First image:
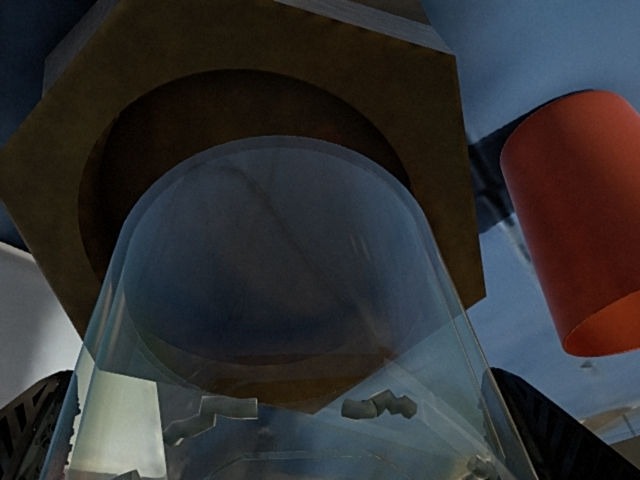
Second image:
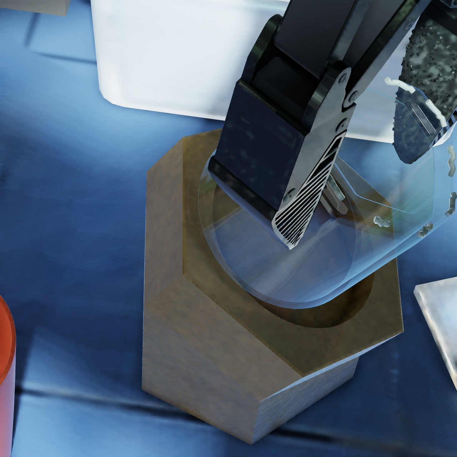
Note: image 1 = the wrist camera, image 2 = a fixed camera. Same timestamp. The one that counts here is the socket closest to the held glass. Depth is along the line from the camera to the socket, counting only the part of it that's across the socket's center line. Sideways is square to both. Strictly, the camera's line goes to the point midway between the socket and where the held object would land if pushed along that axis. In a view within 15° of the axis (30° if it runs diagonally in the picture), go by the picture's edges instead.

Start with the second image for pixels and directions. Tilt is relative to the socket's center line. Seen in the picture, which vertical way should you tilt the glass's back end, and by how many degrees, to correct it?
Up, 2°

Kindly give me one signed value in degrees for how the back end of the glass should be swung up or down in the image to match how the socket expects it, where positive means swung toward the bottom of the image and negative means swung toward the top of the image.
-2°

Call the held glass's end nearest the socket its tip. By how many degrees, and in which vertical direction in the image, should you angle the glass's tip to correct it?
2° down

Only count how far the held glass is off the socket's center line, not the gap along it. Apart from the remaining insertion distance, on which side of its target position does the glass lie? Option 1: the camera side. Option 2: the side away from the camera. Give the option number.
1

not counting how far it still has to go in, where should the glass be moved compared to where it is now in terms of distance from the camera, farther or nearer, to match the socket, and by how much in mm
farther, 8 mm

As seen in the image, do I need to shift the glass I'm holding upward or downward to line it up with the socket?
downward

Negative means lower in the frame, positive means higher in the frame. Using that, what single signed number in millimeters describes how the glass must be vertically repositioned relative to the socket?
-9 mm

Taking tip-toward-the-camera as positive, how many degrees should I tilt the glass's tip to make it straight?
6 degrees
